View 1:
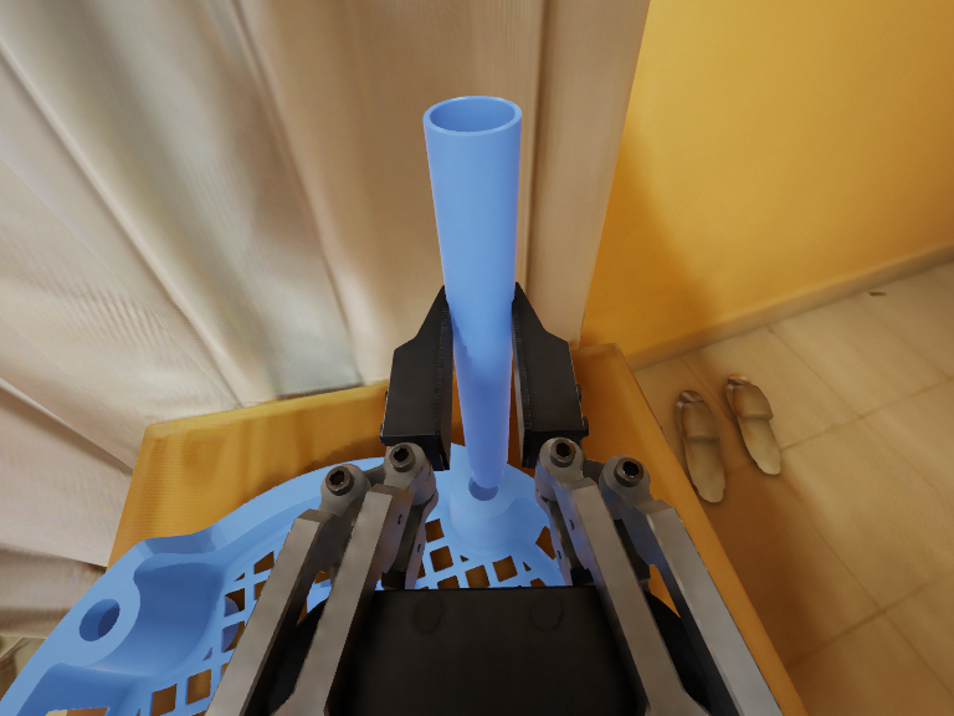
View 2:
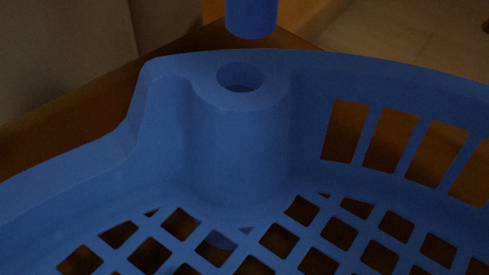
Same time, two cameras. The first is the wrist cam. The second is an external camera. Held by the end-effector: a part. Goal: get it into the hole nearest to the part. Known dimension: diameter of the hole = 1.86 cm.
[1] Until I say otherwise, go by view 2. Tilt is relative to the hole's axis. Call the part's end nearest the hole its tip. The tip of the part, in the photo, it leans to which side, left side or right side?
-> right
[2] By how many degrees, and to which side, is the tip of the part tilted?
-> 3° to the right
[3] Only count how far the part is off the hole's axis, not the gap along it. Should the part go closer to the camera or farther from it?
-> Closer
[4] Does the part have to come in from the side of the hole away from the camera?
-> Yes
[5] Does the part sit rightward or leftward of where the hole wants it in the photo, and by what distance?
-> Rightward, 2.5 mm
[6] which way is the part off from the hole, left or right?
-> right
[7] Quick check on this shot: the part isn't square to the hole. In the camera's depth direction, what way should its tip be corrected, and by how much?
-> Away from the camera, 3°
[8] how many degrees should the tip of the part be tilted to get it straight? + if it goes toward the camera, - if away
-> -3°
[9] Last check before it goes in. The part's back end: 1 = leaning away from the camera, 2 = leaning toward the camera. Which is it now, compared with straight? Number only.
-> 1
